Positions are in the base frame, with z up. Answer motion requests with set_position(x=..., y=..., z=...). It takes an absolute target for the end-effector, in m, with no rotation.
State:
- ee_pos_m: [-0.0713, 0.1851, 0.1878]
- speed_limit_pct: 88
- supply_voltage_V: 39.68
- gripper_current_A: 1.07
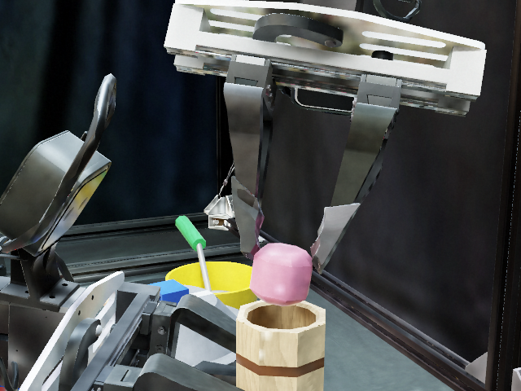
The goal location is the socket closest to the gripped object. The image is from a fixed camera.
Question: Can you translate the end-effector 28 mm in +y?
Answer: set_position(x=-0.0713, y=0.2131, z=0.1878)
